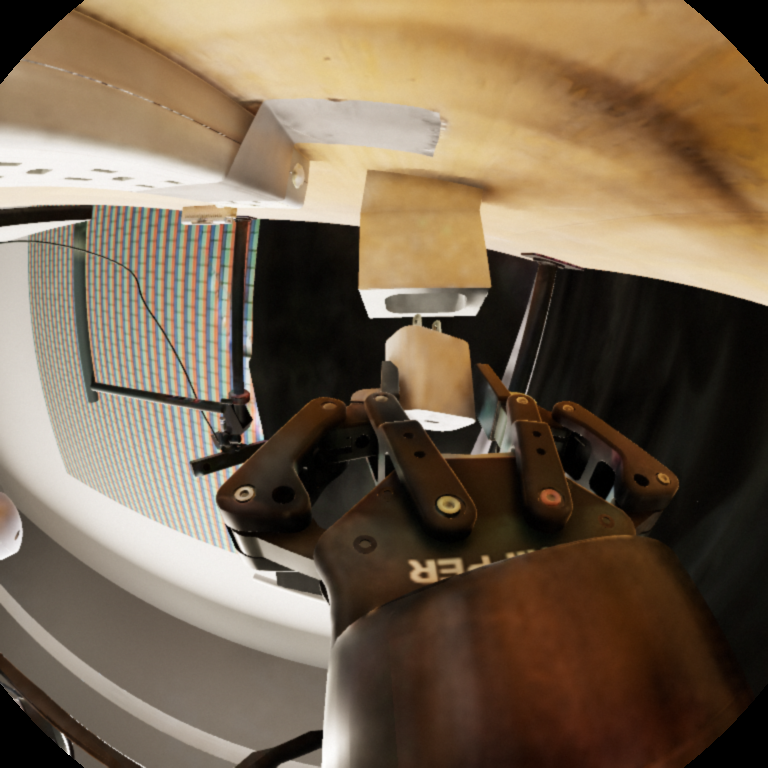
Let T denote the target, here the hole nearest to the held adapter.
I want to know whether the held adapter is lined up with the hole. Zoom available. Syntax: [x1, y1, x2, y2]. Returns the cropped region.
[320, 230, 510, 420]
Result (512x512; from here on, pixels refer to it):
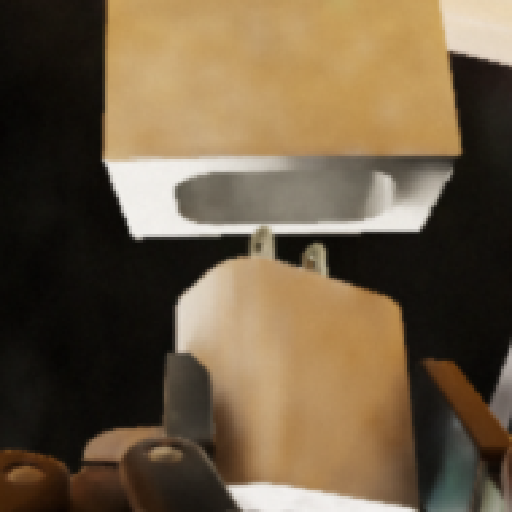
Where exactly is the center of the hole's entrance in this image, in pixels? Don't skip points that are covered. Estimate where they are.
[284, 199]
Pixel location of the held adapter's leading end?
[287, 238]
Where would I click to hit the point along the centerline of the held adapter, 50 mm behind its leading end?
[298, 476]
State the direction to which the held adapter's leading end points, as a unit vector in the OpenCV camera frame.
[0.01, -0.93, 0.38]
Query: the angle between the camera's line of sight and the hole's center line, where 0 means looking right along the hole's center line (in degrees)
68.0°
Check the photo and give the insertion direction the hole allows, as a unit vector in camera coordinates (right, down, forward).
[-0.01, -0.99, 0.15]
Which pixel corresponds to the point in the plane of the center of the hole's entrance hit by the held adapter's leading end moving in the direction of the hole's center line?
[285, 210]
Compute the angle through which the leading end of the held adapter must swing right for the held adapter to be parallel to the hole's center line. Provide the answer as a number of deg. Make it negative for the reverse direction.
0.6
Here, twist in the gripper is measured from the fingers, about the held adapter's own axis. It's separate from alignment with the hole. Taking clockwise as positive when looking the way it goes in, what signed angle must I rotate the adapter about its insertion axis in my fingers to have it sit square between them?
-26.4°
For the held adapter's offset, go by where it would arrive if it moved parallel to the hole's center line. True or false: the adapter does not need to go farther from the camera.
True
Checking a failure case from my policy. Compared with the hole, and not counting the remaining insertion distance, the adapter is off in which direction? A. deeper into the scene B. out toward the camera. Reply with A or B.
A
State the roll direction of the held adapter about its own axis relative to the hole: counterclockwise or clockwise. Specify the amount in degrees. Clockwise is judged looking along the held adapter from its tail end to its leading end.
clockwise, 32.8°
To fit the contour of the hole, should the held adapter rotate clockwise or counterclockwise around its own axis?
counterclockwise
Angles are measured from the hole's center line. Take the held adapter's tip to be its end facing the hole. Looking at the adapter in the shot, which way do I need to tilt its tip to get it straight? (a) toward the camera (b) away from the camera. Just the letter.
a
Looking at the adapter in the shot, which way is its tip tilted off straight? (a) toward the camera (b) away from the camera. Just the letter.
b
